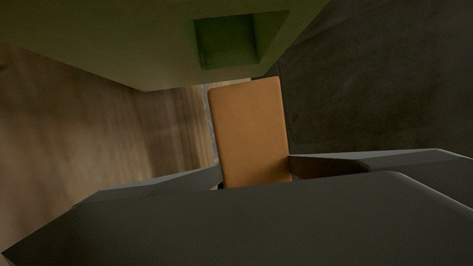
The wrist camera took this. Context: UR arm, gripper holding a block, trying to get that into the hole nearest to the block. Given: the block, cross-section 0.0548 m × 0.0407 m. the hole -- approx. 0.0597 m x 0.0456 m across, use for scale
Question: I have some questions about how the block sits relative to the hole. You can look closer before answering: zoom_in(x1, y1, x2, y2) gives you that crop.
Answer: zoom_in(110, 0, 360, 250)
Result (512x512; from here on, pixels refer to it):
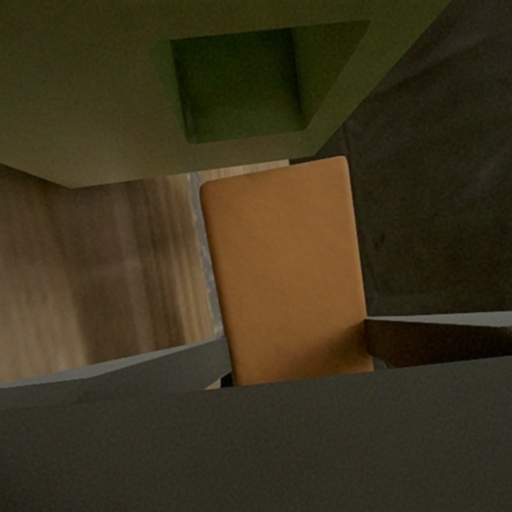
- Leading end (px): (274, 182)
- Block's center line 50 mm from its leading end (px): (295, 321)
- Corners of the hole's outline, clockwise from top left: (143, 42), (374, 18), (305, 130), (188, 145)
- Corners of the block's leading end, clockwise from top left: (196, 180), (346, 152), (323, 183), (231, 200)
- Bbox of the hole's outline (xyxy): [143, 18, 374, 145]
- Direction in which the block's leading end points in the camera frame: [-0.16, -0.98, -0.12]

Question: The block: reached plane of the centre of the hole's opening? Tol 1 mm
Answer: No
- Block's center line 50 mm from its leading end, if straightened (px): (294, 322)
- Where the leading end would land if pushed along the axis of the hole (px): (265, 120)

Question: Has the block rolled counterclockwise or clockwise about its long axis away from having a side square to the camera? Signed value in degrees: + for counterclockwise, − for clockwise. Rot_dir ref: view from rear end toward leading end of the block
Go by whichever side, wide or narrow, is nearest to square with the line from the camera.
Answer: 1

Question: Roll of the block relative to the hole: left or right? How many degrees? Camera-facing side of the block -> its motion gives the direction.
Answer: Left, 10 degrees

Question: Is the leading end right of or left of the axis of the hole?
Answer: Right

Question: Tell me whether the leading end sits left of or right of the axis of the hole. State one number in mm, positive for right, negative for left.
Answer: 3.0

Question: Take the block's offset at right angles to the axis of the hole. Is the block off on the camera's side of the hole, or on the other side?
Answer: the other side

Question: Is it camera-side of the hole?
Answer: No.

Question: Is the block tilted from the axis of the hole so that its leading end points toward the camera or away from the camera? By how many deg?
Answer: Toward, 1 degree
